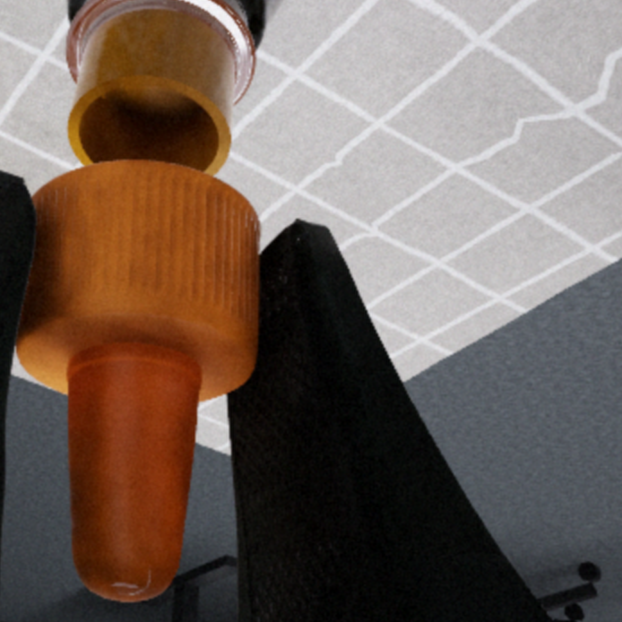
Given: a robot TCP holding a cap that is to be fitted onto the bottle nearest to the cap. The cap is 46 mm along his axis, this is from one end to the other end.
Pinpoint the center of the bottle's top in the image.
[147, 139]

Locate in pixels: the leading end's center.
[141, 229]

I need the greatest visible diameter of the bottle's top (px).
164

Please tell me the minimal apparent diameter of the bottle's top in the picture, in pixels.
116

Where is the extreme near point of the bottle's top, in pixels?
[157, 76]

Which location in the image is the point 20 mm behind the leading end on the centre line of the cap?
[133, 368]

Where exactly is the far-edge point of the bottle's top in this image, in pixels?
[140, 193]

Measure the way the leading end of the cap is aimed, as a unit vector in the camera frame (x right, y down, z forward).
[0.06, -0.84, 0.54]

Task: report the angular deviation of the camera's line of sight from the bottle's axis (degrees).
44.9

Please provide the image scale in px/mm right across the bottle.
6.6

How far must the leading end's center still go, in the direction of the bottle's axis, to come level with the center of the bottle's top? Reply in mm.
20.5 mm

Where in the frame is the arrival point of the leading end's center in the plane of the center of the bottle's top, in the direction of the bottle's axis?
[156, 123]

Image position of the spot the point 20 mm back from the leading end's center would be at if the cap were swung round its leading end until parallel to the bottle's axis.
[122, 357]

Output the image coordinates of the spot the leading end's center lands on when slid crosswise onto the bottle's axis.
[132, 243]

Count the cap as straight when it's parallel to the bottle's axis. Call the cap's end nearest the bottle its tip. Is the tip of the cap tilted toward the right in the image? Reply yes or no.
no

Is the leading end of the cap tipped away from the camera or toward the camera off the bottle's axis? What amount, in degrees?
6.8 degrees toward

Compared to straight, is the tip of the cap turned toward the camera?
Yes

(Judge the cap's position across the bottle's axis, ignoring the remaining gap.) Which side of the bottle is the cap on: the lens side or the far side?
the lens side

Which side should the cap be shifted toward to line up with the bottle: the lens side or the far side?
the far side

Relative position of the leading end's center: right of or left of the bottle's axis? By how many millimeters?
0.9 mm right
